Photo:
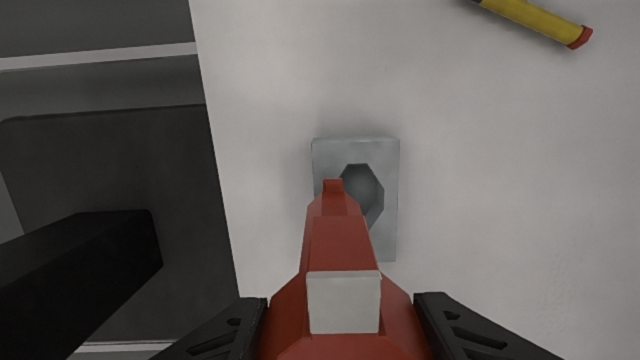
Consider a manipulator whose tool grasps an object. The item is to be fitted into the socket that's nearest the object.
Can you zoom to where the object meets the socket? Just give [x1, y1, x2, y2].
[250, 50, 560, 360]
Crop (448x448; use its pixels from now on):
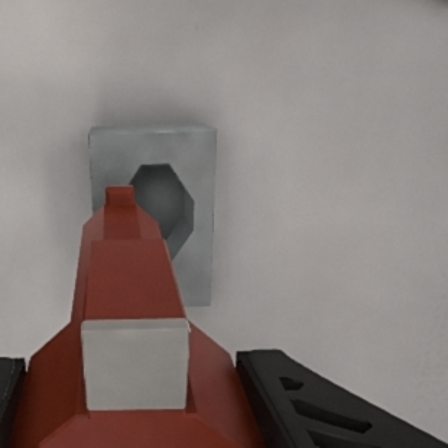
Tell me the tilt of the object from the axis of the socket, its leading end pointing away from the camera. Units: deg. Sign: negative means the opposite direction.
-7
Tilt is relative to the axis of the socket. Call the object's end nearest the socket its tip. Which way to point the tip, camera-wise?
Away from the camera.
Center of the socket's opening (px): (155, 217)
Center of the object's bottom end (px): (120, 232)
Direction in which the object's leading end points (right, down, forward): [0.02, -0.37, 0.93]
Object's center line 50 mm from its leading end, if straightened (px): (128, 354)
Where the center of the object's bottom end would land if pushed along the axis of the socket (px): (119, 222)
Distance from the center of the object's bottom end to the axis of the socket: 11 mm
